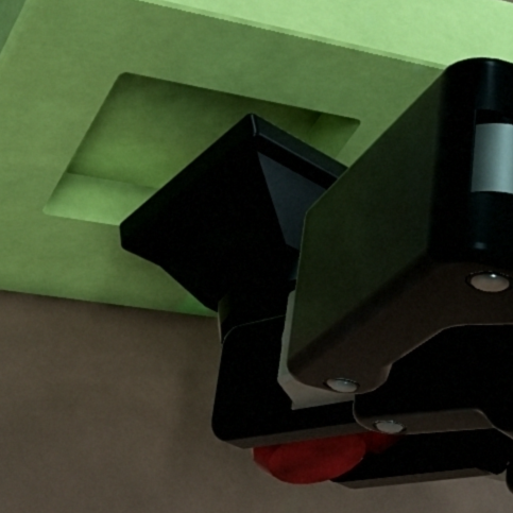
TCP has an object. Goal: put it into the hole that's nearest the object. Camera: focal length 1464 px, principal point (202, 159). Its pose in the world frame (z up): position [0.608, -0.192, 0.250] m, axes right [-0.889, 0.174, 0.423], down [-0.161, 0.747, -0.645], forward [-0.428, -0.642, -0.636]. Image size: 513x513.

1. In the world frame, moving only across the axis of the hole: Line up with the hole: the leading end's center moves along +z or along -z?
-z
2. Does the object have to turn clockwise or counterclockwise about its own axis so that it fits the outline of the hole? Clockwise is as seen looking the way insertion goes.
counterclockwise
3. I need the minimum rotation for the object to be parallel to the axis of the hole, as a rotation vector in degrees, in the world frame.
[-1, 0, 3]
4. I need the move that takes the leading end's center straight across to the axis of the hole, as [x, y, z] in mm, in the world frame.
[10.9, 0.0, -5.6]
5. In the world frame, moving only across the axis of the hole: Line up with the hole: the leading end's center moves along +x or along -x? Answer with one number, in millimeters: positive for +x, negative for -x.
10.9
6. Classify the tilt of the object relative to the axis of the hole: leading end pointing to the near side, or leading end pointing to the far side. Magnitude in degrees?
3° to the far side
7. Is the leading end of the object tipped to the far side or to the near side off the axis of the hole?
far side
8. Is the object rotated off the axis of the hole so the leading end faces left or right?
right
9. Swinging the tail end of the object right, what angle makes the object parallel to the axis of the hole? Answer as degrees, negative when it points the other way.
2
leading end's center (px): (272, 215)
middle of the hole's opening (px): (200, 167)
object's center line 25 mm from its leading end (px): (294, 310)
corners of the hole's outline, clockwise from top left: (121, 70), (363, 120), (268, 248), (40, 213)
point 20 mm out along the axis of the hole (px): (217, 240)
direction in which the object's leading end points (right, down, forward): [-0.14, -0.72, 0.68]
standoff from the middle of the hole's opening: 15.8 mm
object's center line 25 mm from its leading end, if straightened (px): (298, 313)
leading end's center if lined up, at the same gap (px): (214, 224)
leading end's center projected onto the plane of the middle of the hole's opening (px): (257, 158)
